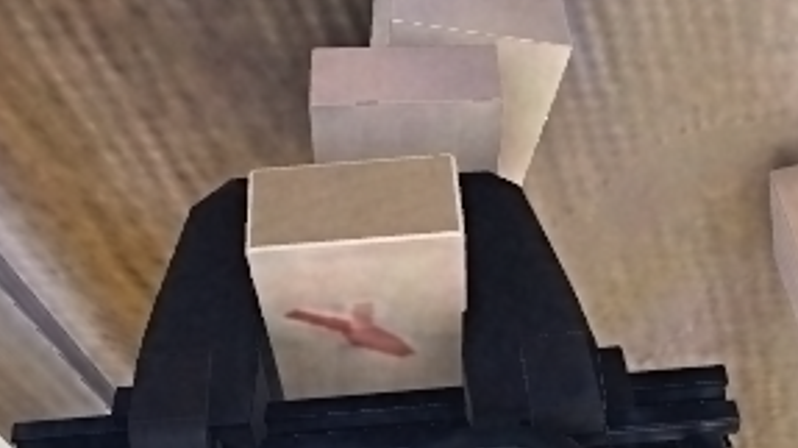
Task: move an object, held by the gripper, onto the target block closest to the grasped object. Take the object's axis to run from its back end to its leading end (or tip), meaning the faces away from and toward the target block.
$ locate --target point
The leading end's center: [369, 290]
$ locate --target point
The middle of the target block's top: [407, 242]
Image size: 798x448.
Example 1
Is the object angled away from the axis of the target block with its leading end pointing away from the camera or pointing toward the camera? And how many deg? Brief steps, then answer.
If it were straight, the object would be seen about 49° from end-on
It's seen about 53° from end-on
Its back end leans 53 - 49 = 4° away from the camera, so its leading end points toward the camera
Final answer: Toward, 4°

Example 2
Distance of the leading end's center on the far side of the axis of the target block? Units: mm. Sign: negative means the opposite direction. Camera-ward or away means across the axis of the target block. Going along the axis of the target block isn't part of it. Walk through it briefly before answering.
Leading end at [369, 290], target block at [407, 242]
Gap along the axis ≈ 13.2 mm
Pushed straight on, it lands at [369, 231]
Its miss has a component of 11.7 px toward the camera
Scale that way ≈ 4.12 px/mm
Offset = 11.7 / 4.12 = 2.8 mm
Final answer: -2.8

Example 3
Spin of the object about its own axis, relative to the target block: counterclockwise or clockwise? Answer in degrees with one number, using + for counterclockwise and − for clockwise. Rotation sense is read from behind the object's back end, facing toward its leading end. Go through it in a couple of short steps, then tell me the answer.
Across its leading end, its midline runs from [279, 297] to [459, 283]
Matched to the target block, that would run from [279, 295] to [459, 286]
So it's rolled about 3° counterclockwise
Final answer: 3

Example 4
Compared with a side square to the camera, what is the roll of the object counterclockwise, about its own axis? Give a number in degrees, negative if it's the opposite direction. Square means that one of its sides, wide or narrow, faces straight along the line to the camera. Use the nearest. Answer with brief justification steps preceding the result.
Across its leading end, its midline runs from [279, 297] to [459, 283]
Square to the camera, that would run from [279, 294] to [459, 286]
So it's rolled about 3° counterclockwise
Final answer: 3
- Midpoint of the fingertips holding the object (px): [364, 221]
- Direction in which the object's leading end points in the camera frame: [-0.06, -0.78, 0.62]
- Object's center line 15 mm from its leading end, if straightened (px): [369, 365]
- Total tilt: 5°
